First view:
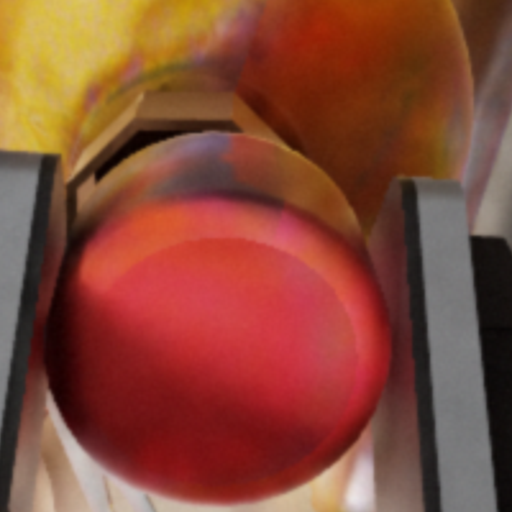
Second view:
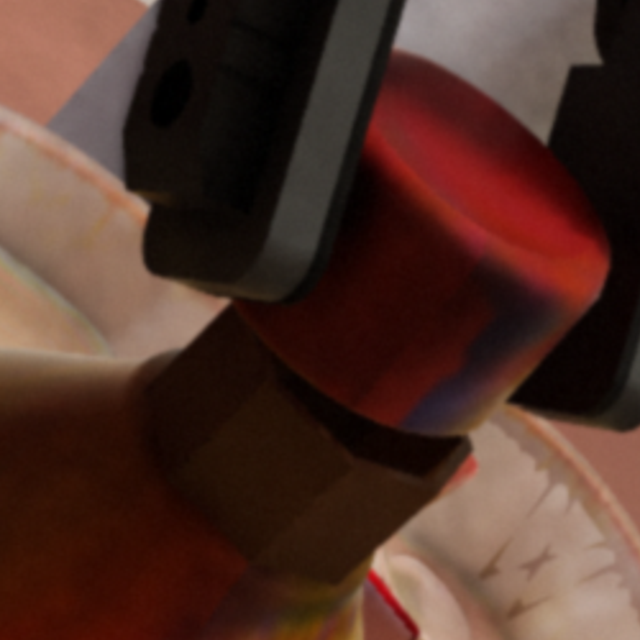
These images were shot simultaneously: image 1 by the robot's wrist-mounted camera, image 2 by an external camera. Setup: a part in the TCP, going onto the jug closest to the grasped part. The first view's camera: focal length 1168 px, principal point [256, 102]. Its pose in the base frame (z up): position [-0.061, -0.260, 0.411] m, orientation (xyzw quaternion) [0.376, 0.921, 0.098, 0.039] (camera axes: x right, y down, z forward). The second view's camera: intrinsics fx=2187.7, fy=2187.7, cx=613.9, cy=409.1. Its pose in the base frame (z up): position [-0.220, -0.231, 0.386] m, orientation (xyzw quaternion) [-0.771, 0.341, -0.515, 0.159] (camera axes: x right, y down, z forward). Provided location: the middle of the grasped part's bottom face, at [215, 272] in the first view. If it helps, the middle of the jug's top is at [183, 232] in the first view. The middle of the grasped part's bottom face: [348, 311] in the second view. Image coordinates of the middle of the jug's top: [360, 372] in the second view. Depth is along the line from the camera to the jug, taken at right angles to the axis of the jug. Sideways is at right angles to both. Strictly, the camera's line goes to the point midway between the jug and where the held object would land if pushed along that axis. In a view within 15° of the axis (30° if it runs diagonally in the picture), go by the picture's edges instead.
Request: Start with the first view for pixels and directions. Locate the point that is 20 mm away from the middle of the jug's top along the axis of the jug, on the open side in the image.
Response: [171, 293]
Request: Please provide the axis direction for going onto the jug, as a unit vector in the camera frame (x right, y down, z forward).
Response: [0.00, -0.21, 0.98]
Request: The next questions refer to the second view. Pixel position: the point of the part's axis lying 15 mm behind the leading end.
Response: [434, 206]
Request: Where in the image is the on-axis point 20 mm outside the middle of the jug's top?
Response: [489, 250]
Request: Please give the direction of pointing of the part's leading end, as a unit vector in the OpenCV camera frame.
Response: [-0.62, 0.67, 0.42]
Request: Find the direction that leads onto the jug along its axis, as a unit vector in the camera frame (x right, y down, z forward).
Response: [-0.68, 0.60, 0.42]
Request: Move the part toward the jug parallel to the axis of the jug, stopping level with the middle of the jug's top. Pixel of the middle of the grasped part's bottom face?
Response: [322, 335]
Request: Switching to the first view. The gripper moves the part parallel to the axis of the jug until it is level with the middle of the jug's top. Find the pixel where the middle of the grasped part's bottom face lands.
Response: [216, 260]
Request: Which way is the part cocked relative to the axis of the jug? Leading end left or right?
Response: Left
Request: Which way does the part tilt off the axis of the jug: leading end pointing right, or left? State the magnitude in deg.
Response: 4° left
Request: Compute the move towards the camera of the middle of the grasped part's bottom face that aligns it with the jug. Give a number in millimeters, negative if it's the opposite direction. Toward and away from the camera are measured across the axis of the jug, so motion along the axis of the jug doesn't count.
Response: +3
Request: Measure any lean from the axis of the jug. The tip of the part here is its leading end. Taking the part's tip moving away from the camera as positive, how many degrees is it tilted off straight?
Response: -4°
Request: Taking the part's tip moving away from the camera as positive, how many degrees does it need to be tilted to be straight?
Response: 4°
